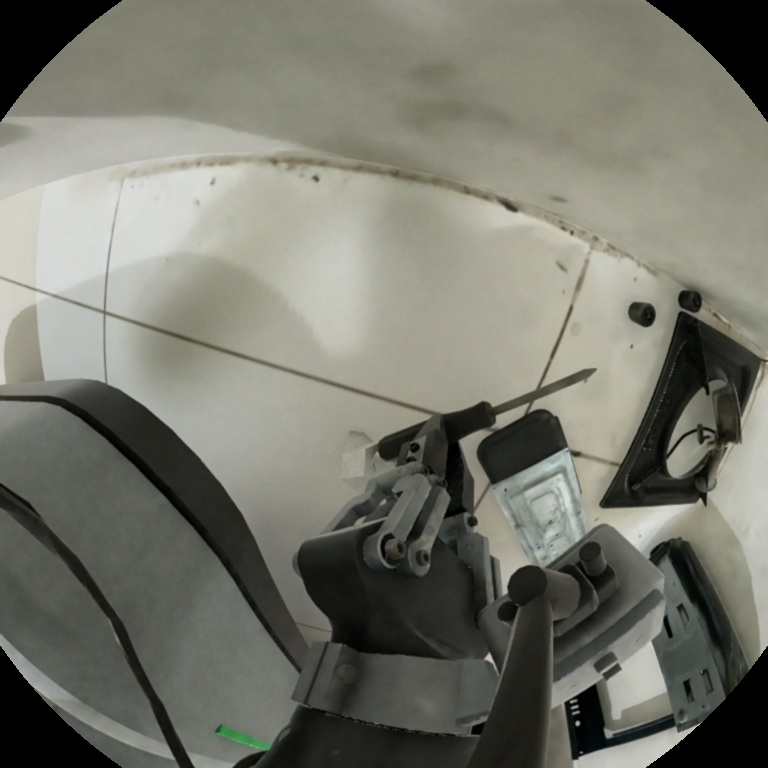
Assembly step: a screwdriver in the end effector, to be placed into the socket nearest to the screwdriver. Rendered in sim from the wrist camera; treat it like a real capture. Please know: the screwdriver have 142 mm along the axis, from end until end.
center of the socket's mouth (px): (383, 465)
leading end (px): (384, 450)
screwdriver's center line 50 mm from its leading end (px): (446, 429)
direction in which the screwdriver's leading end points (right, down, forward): [-0.73, 0.37, 0.58]
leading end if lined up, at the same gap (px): (385, 465)
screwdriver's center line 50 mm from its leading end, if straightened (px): (440, 437)
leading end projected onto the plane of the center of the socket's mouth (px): (381, 451)
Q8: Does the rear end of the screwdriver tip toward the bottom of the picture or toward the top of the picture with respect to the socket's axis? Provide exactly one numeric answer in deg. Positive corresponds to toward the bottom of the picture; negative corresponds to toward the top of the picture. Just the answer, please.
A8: -4
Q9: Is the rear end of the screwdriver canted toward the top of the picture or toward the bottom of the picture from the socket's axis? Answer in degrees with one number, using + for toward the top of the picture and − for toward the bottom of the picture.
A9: 4
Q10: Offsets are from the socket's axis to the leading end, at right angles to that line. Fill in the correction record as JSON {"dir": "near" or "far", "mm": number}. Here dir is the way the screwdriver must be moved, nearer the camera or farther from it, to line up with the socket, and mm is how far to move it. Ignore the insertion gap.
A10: {"dir": "near", "mm": 1.6}
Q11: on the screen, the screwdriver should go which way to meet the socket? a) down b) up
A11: a
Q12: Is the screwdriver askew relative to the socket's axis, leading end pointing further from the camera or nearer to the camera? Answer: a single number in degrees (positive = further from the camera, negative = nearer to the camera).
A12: -9
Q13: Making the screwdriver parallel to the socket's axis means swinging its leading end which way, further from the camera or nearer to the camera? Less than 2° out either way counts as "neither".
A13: further
